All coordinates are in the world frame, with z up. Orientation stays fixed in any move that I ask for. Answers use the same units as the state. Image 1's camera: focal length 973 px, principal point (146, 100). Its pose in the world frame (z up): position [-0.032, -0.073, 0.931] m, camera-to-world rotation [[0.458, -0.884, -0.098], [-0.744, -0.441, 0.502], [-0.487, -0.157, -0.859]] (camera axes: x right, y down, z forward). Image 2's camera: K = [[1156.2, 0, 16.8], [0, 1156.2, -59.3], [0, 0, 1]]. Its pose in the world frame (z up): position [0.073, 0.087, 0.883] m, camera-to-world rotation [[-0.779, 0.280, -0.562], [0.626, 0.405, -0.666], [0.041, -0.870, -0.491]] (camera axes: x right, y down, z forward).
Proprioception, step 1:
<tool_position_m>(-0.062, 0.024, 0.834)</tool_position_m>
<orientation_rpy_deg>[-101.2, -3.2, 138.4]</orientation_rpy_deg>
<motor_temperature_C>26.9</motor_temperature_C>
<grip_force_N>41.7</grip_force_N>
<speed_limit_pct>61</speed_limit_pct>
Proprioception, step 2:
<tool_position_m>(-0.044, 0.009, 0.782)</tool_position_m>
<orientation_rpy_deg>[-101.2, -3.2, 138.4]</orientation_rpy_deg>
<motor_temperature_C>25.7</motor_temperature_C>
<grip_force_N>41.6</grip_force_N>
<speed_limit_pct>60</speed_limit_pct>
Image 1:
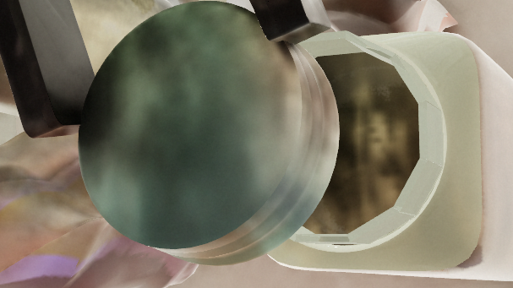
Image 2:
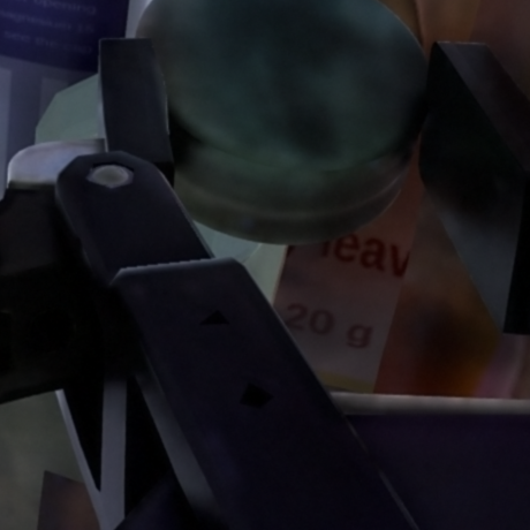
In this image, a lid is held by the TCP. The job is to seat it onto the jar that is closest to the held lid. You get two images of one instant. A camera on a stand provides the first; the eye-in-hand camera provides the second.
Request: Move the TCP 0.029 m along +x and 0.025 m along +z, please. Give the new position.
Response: (-0.015, 0.009, 0.807)
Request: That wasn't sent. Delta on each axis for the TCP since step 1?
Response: (0.018, -0.015, -0.052)
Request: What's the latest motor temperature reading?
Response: 25.7 C
